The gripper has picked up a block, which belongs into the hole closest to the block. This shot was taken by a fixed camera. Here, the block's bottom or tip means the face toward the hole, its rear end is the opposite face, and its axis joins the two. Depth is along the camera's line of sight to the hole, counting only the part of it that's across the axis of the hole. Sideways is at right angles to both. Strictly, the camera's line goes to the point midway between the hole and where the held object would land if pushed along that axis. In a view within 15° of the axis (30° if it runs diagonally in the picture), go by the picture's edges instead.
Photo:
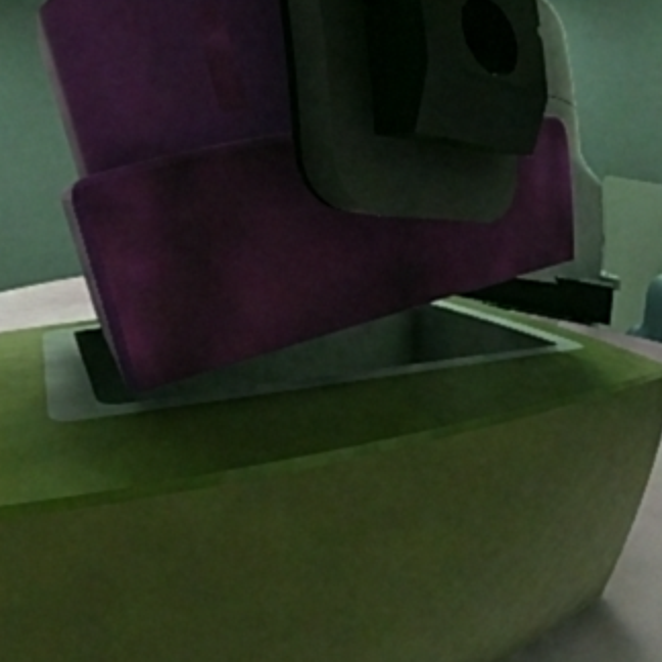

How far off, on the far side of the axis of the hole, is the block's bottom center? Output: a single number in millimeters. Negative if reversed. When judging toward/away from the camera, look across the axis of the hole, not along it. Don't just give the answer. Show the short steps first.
Bottom at (344,278), hole at (324,331)
Gap along the axis ≈ 7.7 mm
Pushed straight in, it lands at (343,337)
Its miss has a component of 5.1 px closer to the camera
Scale that way ≈ 1.68 px/mm
Offset = 5.1 / 1.68 = 3.0 mm
=> -3.0
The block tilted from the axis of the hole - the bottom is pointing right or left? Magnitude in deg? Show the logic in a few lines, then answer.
Bottom at (344,278)
10 mm back along its center line: (333,201)
If it were straight, that would be at (343,200)
The difference has a component of 10.4 px left
At about 7.88 px/mm, that's 10.4 / 7.88 = 1.3 mm
Its rear end leans asin(1.3 / 10) = 7° that way, so its bottom points right
=> 7 deg right
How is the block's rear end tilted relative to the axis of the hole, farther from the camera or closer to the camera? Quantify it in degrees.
9 deg closer
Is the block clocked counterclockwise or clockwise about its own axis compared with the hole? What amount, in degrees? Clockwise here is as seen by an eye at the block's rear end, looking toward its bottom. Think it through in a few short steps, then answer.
Across its bottom, its midline runs from (108,346) to (501,239)
Matched to the hole, that would run from (109,348) to (498,238)
So it's rolled about 1° clockwise
=> 1 deg clockwise
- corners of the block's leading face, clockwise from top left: (95,316), (438,226), (579,258), (130,397)
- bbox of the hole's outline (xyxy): [72, 299, 562, 407]
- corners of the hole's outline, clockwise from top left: (72,330), (419,299), (562,344), (99,407)
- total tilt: 11 deg
